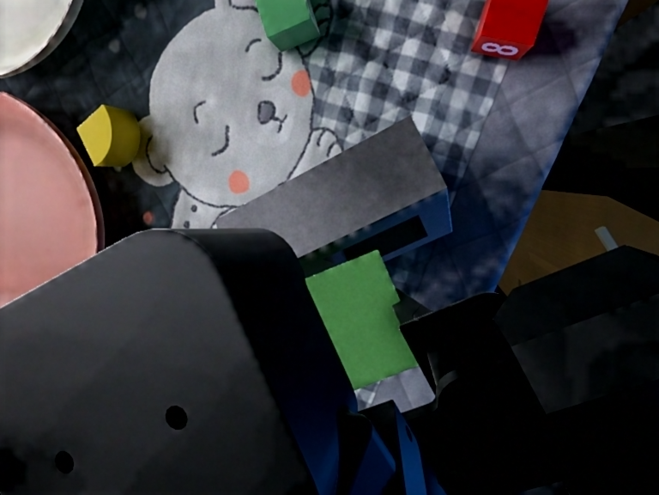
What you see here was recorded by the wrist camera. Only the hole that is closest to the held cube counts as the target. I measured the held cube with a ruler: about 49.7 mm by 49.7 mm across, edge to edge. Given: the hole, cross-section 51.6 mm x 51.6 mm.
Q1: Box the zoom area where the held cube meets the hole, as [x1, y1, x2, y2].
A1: [110, 70, 510, 470]
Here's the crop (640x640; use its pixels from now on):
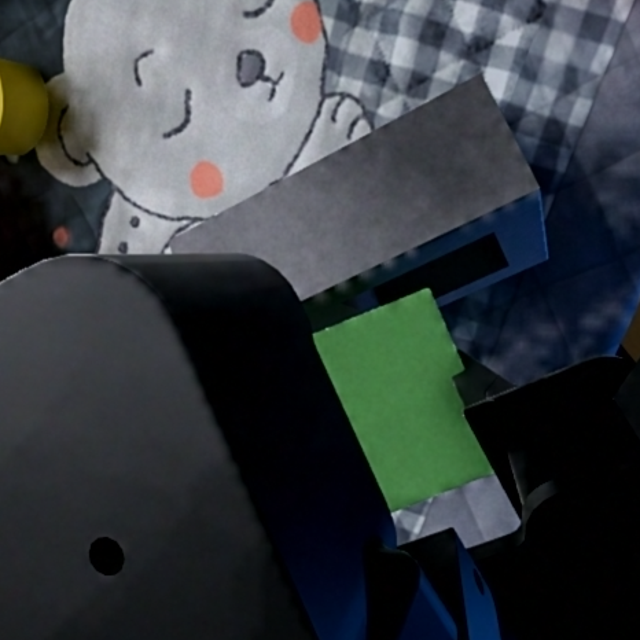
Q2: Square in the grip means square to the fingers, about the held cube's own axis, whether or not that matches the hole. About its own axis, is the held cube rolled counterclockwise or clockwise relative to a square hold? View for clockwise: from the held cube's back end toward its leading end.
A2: Clockwise
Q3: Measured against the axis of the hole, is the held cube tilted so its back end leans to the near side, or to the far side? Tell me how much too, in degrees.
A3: 0°
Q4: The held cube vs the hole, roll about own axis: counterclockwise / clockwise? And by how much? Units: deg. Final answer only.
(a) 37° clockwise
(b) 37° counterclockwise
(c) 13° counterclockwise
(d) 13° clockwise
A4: d
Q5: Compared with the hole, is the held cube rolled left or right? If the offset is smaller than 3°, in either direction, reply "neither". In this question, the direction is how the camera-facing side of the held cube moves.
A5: Right
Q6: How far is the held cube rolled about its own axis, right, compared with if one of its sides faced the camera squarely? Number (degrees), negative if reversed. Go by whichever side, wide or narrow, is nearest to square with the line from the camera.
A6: -3
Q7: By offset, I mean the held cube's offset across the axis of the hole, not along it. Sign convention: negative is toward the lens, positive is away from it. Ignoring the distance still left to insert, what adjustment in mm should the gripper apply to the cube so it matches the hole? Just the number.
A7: 19
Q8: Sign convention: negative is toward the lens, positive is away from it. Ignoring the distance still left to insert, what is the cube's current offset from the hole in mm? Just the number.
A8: -19
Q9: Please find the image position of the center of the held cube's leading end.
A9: [354, 336]
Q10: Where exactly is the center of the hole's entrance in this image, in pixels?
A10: [432, 282]
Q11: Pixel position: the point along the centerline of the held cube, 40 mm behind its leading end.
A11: [403, 461]
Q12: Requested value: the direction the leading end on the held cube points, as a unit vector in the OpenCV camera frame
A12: [-0.35, -0.89, 0.28]
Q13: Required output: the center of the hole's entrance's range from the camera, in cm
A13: 20.4 cm
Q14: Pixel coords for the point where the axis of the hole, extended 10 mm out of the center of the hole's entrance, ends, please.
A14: [443, 309]
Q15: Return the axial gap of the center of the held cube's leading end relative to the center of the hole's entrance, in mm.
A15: 11 mm
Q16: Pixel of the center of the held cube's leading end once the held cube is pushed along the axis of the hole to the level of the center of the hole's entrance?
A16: [342, 303]
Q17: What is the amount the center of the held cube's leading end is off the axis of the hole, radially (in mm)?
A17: 35 mm
